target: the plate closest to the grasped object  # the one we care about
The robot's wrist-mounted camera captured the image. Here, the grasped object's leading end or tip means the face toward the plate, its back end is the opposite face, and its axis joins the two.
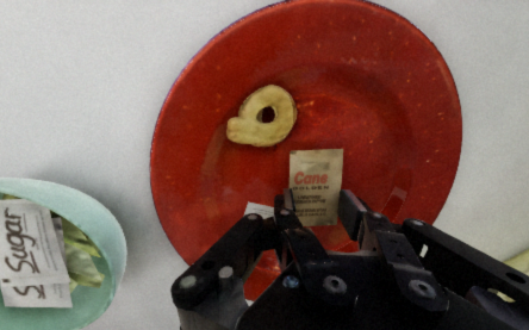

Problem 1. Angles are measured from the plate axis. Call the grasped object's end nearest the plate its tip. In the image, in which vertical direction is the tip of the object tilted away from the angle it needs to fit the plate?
Down

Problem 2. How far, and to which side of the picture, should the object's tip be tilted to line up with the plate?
11° to the left

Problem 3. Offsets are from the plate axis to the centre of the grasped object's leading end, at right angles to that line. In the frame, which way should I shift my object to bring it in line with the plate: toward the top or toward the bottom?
bottom

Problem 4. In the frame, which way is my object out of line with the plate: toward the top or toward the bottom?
top

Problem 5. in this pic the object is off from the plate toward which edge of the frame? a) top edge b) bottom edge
a

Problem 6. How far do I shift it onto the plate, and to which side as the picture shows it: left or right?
5.4 mm to the right

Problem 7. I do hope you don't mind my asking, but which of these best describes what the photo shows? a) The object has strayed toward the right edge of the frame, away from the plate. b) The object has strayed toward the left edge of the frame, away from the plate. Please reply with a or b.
b
